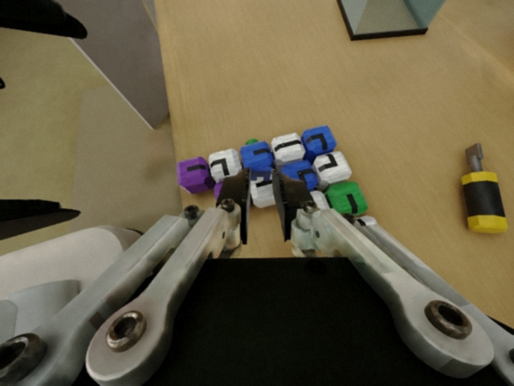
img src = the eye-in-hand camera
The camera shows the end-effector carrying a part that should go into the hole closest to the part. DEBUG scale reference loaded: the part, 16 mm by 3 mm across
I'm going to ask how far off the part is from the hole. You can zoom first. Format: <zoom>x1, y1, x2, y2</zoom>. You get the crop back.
<zoom>210, 110, 310, 210</zoom>
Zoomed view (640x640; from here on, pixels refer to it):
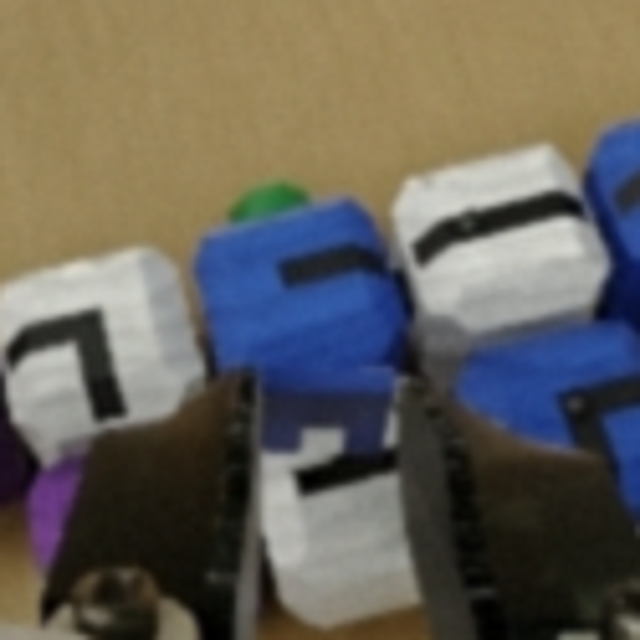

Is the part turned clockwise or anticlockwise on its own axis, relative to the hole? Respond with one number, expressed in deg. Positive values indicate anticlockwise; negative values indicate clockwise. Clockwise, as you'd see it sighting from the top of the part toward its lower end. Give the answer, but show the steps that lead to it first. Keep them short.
Across its lower end, its midline runs from (265, 450) to (378, 450)
Matched to the hole, that would run from (266, 463) to (376, 437)
So it's rolled about 14° clockwise
Answer: -14

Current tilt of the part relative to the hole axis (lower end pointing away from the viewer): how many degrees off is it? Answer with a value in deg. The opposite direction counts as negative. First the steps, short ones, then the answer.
If it were straight, the part would be seen about 24° from end-on
It's seen about 21° from end-on
Its top leans 24 - 21 = 3° toward the viewer, so its lower end points away from the viewer
Answer: 3

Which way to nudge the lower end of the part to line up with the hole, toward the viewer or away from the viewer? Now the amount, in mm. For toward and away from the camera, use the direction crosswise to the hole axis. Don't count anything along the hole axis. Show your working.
Lower end at (321, 450), hole at (356, 466)
Gap along the axis ≈ 5.1 mm
Pushed straight in, it lands at (322, 465)
Its miss has a component of 2.9 px away from the viewer
Scale that way ≈ 6.74 px/mm
Offset = 2.9 / 6.74 = 0.4 mm
Answer: 0.4 mm toward
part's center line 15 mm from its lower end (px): (325, 404)
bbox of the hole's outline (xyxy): [294, 440, 416, 491]
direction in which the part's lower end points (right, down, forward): [-0.01, 0.30, 0.95]
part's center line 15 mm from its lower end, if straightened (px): (317, 399)
